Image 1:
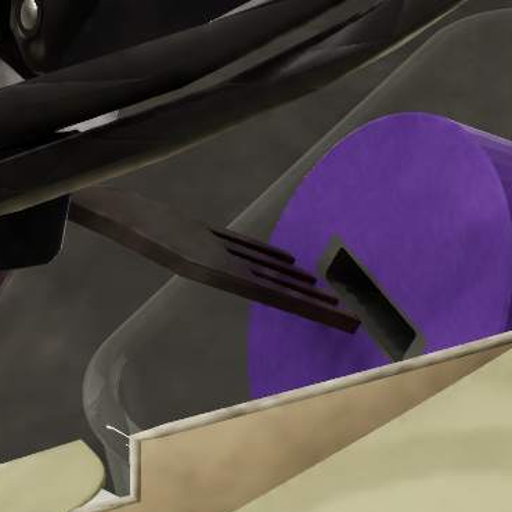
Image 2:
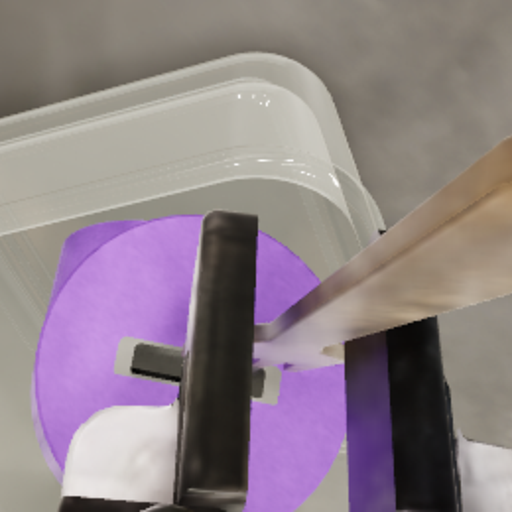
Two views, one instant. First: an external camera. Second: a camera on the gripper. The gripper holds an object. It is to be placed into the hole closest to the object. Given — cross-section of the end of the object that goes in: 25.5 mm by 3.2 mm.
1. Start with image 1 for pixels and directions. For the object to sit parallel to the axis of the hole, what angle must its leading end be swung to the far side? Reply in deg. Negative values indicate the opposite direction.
-6
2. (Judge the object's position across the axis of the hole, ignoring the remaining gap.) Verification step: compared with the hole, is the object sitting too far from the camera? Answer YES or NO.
YES
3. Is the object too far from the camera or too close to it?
Too far from the camera, by 8.2 mm.
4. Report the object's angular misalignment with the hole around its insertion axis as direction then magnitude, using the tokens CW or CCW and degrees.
CCW 3
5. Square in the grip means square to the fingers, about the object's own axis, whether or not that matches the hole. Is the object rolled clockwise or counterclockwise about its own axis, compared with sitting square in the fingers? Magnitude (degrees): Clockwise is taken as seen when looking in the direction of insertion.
clockwise, 1°
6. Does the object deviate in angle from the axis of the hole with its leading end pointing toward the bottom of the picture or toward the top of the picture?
down
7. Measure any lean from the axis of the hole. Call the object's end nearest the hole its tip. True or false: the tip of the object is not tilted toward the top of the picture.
True
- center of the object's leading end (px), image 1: (320, 292)
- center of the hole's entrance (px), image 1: (369, 304)
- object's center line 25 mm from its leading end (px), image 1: (220, 257)
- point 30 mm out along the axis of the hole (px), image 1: (235, 266)
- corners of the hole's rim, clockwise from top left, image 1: (341, 245), (417, 334), (397, 365), (323, 275)
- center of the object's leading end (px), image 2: (240, 357)
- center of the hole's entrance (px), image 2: (199, 370)
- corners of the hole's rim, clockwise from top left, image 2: (135, 341), (266, 368), (262, 399), (129, 372)
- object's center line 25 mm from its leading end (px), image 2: (257, 349)
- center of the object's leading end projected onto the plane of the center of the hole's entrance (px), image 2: (235, 360)
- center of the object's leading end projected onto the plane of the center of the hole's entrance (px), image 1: (340, 298)
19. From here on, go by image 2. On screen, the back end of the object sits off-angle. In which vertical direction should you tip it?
Up
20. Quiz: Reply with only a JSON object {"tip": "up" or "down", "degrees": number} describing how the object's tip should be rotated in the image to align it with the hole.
{"tip": "down", "degrees": 4}
